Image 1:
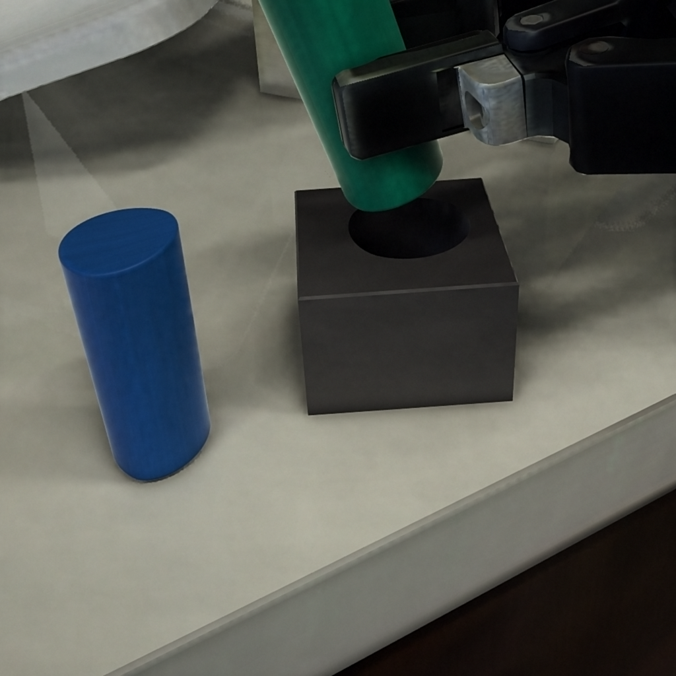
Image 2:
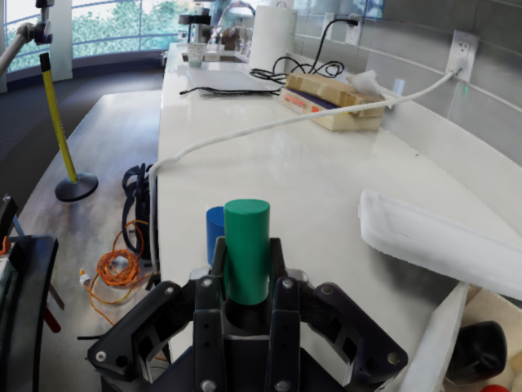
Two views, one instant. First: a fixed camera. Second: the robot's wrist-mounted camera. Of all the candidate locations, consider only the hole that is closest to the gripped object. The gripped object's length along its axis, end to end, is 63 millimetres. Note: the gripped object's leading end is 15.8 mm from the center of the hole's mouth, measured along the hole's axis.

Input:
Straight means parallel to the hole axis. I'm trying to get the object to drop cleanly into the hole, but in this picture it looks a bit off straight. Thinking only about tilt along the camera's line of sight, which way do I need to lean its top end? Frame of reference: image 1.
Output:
Away from the camera
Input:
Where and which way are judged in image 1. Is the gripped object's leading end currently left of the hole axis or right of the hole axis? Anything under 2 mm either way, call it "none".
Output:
left
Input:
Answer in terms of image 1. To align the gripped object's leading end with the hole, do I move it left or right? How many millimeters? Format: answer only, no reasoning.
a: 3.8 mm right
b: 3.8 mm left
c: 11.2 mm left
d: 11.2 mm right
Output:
a
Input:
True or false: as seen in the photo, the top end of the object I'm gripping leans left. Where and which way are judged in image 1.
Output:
True
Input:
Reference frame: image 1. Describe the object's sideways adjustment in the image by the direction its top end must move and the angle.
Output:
Right, 16°
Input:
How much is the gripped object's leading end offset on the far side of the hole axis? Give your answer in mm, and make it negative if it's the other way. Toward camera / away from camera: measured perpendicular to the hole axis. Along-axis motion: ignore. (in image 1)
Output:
-1.5
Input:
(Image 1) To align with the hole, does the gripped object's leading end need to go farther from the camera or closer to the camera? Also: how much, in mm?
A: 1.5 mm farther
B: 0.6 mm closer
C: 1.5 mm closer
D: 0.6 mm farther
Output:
A
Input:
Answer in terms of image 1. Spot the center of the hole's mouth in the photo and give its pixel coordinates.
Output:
[407, 226]
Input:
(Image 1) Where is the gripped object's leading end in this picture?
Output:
[392, 175]
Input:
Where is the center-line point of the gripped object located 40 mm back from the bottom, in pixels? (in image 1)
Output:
[339, 43]
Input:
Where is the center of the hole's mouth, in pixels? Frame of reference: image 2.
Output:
[247, 309]
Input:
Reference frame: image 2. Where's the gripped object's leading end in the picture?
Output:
[248, 292]
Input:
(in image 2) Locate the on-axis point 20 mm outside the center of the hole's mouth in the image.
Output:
[249, 294]
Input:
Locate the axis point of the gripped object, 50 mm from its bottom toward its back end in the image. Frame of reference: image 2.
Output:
[247, 225]
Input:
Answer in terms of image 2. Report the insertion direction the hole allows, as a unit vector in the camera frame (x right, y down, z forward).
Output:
[-0.11, 0.81, 0.57]
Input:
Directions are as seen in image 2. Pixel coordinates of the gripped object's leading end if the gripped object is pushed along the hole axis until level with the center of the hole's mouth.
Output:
[246, 304]
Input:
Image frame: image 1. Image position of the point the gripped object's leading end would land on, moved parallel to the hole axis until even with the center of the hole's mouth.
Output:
[393, 229]
